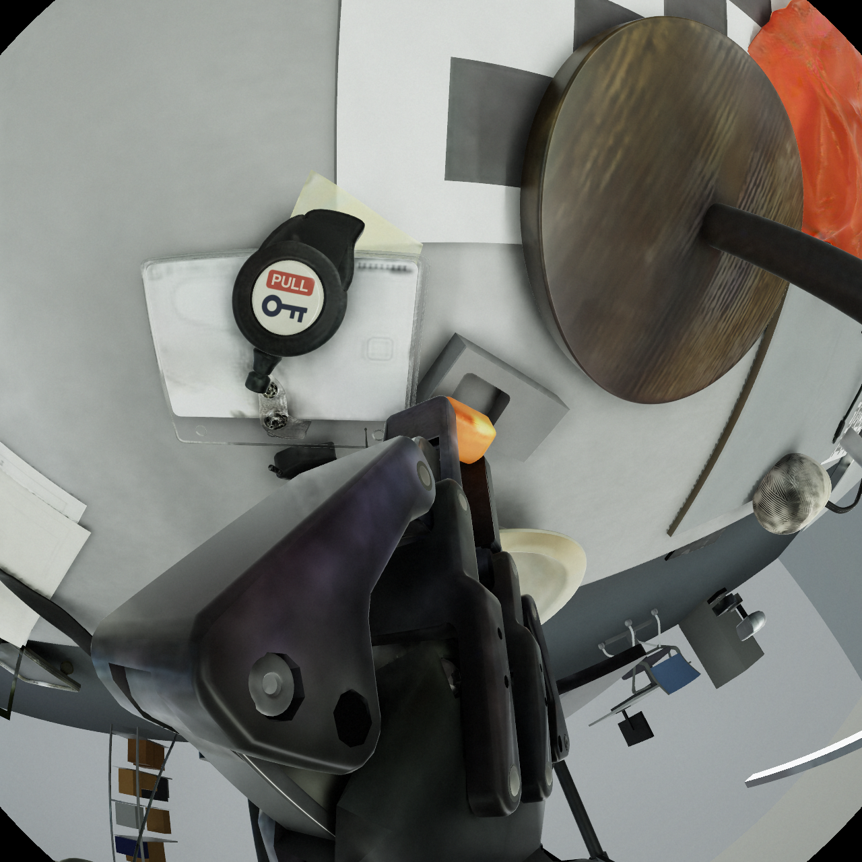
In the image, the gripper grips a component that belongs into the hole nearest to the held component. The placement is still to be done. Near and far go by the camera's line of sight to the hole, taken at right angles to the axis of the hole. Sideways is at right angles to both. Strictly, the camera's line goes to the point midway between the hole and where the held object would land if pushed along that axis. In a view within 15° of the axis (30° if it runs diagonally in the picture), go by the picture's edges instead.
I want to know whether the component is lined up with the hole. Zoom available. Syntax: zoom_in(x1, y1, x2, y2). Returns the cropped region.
zoom_in(350, 300, 550, 500)
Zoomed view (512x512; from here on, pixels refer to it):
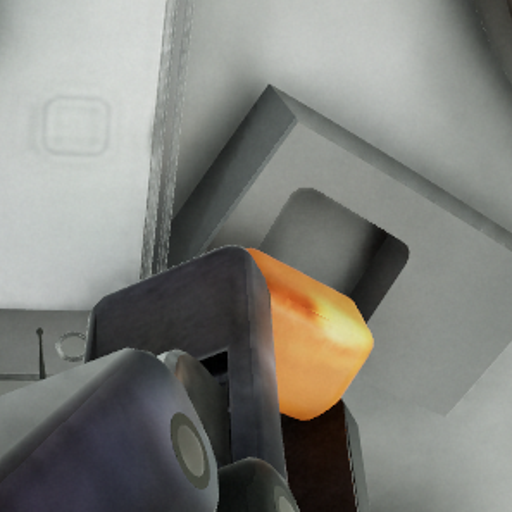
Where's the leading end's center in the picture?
(270, 311)
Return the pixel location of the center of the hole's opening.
(328, 266)
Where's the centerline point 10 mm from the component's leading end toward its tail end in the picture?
(293, 355)
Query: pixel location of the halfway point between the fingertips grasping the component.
(230, 370)
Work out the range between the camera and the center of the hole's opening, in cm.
14.3 cm
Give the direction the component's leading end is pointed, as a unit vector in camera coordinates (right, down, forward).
[-0.25, -0.59, 0.77]
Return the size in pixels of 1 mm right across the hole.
7.1
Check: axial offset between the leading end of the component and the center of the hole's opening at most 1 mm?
no
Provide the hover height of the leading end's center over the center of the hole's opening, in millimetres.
4.8
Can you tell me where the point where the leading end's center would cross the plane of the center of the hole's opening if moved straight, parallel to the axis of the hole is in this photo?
(260, 292)
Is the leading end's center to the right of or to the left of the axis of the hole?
left
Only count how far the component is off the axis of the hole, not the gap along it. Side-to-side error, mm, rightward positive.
-10.1 mm
